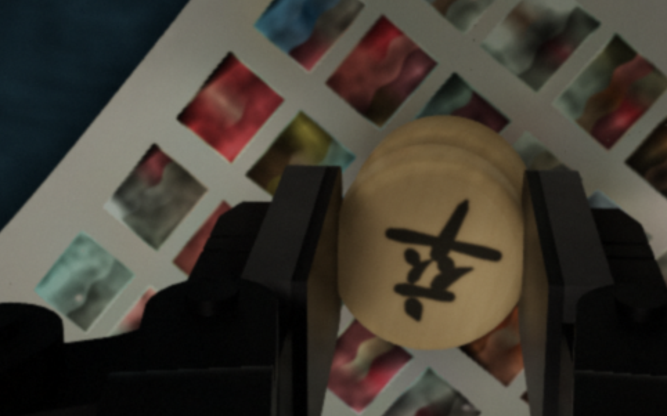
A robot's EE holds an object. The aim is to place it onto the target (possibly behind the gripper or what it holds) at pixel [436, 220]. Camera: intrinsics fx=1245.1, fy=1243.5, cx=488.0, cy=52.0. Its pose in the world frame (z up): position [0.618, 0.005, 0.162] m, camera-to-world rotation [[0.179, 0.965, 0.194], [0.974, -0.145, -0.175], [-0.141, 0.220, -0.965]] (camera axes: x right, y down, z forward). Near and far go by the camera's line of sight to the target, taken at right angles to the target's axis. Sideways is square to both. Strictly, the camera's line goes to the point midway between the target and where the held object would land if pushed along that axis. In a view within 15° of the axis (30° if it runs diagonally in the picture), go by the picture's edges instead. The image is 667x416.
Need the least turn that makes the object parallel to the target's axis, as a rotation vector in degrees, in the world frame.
[10, 1, 0]
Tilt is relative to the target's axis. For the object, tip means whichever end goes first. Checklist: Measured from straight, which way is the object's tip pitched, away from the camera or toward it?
The tip is pitched 7° away from the camera.
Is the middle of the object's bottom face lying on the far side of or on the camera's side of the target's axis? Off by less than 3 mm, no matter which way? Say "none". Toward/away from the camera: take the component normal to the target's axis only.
none
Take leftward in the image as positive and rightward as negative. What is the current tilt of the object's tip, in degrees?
8°
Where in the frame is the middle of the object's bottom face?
x=431, y=233
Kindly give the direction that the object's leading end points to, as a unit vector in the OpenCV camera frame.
[-0.03, -0.18, 0.98]
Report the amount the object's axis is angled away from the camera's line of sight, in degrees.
19
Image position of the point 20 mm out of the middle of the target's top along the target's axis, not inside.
x=406, y=277
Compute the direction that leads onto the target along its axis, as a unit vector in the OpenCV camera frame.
[0.14, -0.22, 0.97]
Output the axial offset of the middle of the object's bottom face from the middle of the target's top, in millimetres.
5.9
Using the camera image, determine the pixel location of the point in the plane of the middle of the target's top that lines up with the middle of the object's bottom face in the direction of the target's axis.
x=439, y=218
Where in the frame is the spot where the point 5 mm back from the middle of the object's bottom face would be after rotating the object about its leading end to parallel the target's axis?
x=424, y=247
